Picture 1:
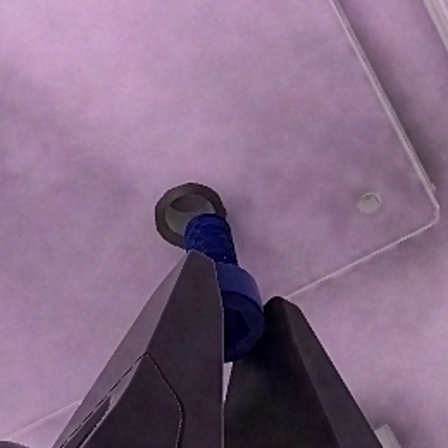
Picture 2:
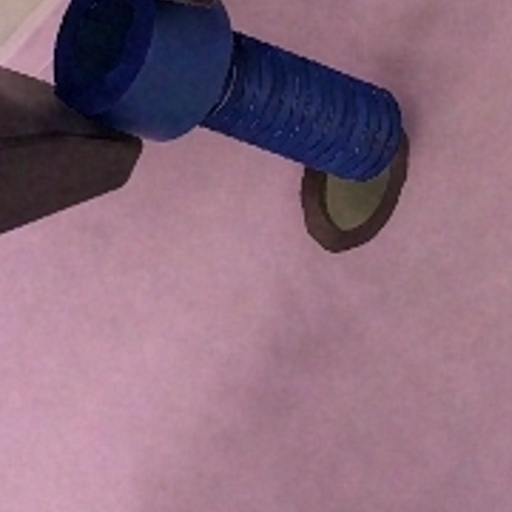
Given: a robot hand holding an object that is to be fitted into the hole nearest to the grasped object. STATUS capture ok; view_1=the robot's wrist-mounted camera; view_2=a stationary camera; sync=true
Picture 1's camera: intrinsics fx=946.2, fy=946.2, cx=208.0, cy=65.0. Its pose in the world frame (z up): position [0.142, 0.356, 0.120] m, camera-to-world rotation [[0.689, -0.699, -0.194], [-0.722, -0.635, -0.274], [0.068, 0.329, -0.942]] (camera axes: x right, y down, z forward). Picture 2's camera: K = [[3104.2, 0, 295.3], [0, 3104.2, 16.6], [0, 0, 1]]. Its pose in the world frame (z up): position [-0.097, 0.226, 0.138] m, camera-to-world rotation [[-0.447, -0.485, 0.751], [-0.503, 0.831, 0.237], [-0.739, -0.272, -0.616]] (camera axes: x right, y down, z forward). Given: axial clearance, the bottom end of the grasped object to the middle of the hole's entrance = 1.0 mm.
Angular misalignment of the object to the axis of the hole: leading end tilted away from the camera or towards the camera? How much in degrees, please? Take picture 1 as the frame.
0°

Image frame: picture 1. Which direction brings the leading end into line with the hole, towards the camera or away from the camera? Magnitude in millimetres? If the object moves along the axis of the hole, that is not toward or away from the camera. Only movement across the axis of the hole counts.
Towards, 3 mm

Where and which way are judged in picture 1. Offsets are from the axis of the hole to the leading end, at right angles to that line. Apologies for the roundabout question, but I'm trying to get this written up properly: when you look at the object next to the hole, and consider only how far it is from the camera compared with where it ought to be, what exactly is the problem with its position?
It's too far from the camera

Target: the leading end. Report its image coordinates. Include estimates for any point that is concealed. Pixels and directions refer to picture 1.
(207, 232)

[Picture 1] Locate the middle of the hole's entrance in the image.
(190, 216)

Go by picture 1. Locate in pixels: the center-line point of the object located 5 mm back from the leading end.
(209, 246)

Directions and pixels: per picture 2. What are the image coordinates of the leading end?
(368, 135)

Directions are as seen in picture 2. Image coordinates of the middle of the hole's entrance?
(353, 178)

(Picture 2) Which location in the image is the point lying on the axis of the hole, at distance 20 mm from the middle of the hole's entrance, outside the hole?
(169, 117)

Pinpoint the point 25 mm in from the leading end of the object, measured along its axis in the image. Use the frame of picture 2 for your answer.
(135, 54)

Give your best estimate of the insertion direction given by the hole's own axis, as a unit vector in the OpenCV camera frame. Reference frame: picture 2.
[0.74, 0.27, 0.62]

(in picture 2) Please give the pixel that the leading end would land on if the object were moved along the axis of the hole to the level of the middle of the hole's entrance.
(376, 138)

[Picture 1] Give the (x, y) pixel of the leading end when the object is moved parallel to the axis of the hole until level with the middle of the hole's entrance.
(207, 229)
